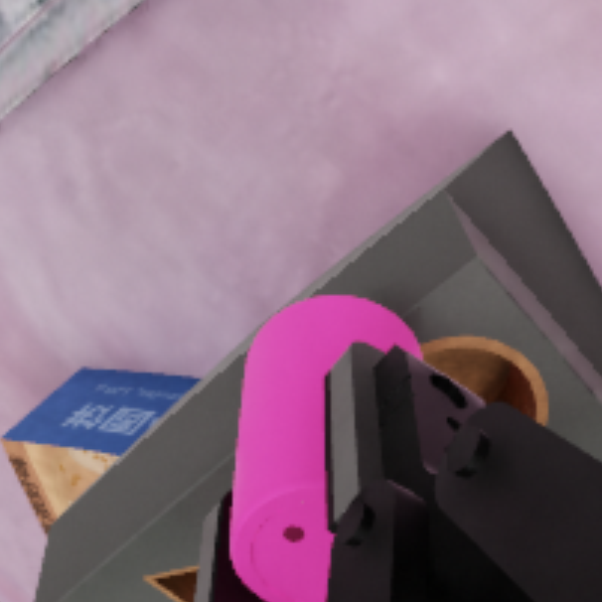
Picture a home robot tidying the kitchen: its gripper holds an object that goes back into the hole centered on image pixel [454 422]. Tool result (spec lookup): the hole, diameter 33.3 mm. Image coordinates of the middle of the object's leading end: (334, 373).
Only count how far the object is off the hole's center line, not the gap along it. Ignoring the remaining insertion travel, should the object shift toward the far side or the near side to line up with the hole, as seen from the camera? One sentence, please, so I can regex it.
It should shift toward the far side.
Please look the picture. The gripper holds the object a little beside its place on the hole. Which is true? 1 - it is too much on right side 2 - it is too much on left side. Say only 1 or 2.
2
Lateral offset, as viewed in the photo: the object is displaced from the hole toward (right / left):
Left
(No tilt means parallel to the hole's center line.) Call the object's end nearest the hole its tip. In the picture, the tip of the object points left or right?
right
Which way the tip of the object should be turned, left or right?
It should be turned to the left.
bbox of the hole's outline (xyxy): [370, 347, 536, 490]
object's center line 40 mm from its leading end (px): (331, 521)
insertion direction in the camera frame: [-0.15, -0.60, 0.78]
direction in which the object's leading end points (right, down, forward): [-0.06, -0.64, 0.76]
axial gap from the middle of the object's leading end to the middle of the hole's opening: 0.006 m
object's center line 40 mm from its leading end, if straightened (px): (356, 510)
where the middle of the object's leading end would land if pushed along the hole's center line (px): (332, 357)
